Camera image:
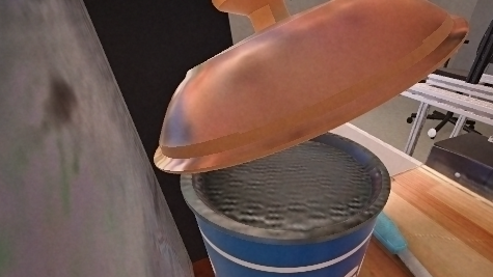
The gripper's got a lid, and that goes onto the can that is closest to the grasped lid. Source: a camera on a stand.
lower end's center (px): (296, 81)
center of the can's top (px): (293, 162)
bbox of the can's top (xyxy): [179, 125, 391, 238]
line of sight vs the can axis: 60°
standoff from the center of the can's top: 24.9 mm
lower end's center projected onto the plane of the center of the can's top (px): (294, 156)
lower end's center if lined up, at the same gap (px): (295, 84)
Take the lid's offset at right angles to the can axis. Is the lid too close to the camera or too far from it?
Too far
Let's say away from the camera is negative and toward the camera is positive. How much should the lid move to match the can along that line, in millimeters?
+4.2 mm
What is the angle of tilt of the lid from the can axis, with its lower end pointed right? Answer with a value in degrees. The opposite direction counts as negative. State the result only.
26
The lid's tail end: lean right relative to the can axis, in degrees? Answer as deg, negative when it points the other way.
-26
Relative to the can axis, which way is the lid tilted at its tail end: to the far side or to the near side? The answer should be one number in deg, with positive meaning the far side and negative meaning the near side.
0
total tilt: 26°
